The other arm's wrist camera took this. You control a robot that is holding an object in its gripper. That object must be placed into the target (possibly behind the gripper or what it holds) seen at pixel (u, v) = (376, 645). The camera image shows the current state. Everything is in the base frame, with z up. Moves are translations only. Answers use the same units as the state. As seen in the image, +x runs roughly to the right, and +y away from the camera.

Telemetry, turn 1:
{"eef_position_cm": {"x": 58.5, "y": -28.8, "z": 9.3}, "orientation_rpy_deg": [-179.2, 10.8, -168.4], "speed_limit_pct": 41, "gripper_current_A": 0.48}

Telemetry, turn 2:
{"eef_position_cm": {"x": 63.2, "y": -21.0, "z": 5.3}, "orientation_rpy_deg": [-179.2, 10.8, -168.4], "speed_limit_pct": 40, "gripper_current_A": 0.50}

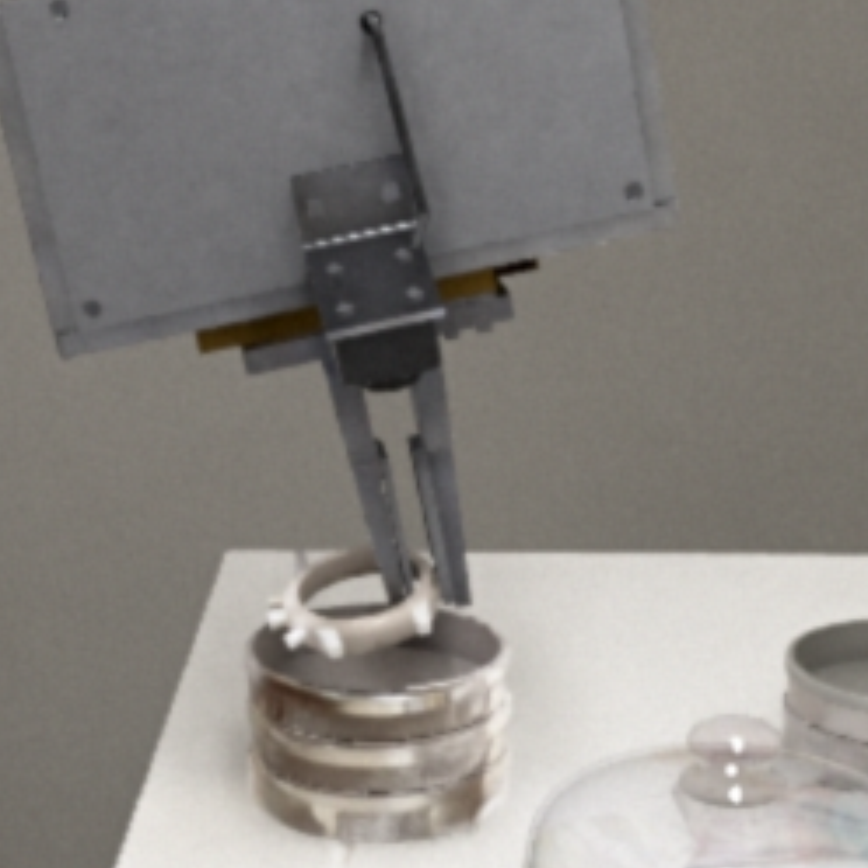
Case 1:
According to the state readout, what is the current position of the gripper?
{"x": 63.2, "y": -21.0, "z": 5.3}

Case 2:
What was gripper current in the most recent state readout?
0.50 A

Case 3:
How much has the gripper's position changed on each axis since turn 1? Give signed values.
{"x": 4.7, "y": 7.8, "z": -4.0}

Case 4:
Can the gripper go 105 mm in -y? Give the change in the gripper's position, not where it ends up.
{"x": 0.0, "y": -10.5, "z": 0.0}
